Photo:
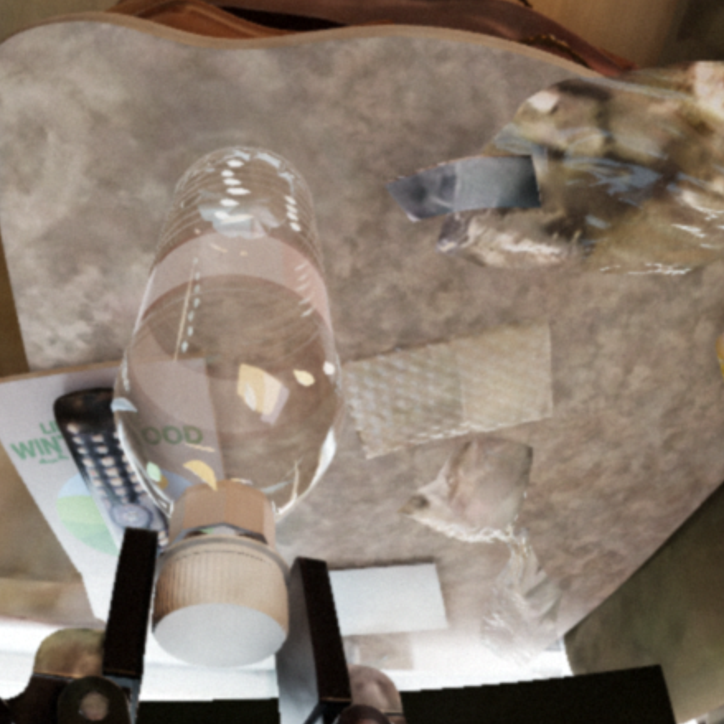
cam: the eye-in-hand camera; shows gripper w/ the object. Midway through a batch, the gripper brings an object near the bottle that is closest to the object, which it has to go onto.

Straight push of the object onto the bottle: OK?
No. Tilt the object's back end 6° away from the camera, pivoting on its leading end. Then slide it straight on.
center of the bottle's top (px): (221, 553)
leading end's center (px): (221, 577)
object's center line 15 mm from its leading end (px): (219, 636)
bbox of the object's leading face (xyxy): [152, 532, 290, 614]
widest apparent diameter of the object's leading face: 138 px
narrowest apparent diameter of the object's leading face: 81 px
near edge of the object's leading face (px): (223, 532)
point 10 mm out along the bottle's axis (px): (218, 592)
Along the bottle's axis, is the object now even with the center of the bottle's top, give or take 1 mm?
no
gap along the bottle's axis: 0.63 cm
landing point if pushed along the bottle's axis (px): (222, 553)
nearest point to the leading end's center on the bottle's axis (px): (219, 577)
